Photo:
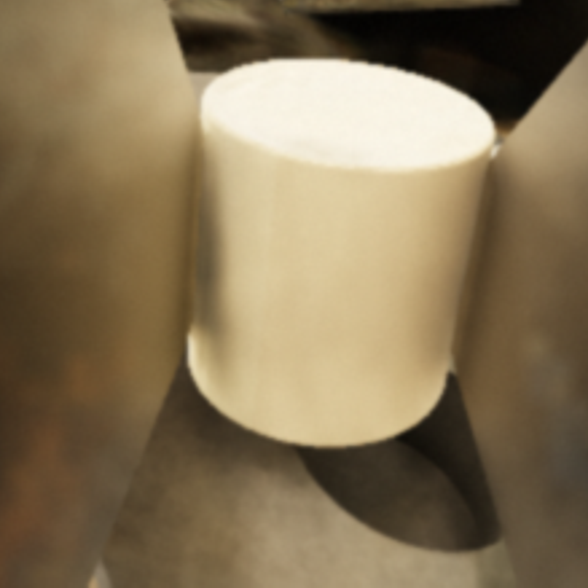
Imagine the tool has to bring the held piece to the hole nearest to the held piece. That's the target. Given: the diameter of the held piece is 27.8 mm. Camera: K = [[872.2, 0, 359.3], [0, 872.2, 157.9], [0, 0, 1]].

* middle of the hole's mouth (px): (411, 437)
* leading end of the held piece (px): (318, 358)
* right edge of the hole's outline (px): (530, 498)
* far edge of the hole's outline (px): (437, 365)
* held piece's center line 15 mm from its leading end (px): (333, 237)
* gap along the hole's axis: 0.5 cm

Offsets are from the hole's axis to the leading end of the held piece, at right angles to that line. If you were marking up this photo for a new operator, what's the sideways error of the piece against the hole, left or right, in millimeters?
Left, 13 mm

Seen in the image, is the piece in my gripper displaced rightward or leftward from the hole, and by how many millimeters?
Leftward, 13 mm

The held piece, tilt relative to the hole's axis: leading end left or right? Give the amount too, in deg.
13 degrees right

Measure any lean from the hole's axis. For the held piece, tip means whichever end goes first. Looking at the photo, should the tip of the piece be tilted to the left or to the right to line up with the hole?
To the left.
